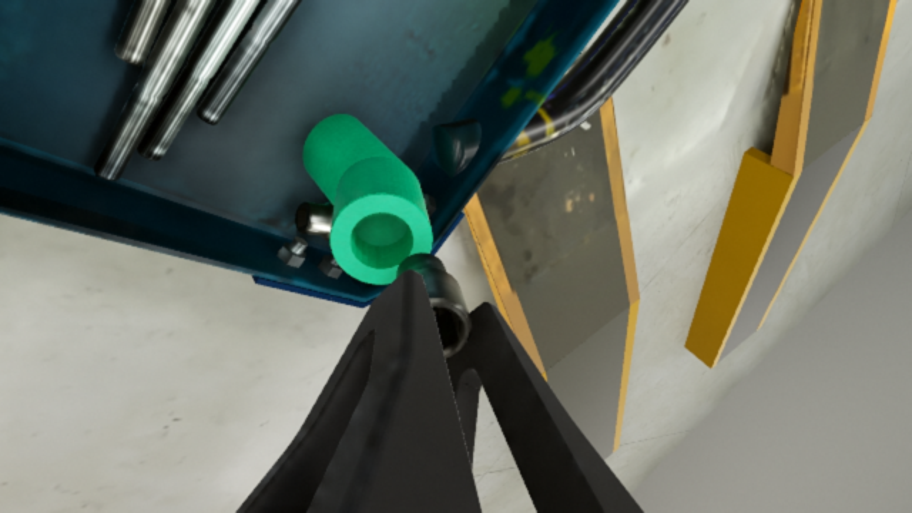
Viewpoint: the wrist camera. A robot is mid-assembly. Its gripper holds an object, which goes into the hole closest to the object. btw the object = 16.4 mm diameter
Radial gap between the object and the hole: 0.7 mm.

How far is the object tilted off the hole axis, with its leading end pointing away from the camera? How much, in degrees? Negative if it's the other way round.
0

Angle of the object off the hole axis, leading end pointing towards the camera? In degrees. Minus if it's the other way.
0

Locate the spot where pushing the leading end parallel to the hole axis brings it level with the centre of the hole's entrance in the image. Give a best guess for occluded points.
(414, 239)

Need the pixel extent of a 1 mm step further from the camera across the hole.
3.2

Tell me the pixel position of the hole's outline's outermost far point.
(385, 268)

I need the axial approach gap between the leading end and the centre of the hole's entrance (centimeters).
1.96

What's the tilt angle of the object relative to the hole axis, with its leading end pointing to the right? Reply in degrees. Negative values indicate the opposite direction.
-1

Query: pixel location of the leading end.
(420, 273)

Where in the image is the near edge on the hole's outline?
(378, 212)

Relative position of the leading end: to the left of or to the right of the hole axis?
right

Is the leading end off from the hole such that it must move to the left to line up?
yes

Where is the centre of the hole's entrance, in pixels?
(382, 241)

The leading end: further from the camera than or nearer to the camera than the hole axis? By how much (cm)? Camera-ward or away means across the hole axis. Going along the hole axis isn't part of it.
0.05 cm further

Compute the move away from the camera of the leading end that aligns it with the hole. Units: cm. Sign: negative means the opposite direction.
-0.05

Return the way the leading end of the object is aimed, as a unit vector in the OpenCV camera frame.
[-0.17, -0.47, 0.87]
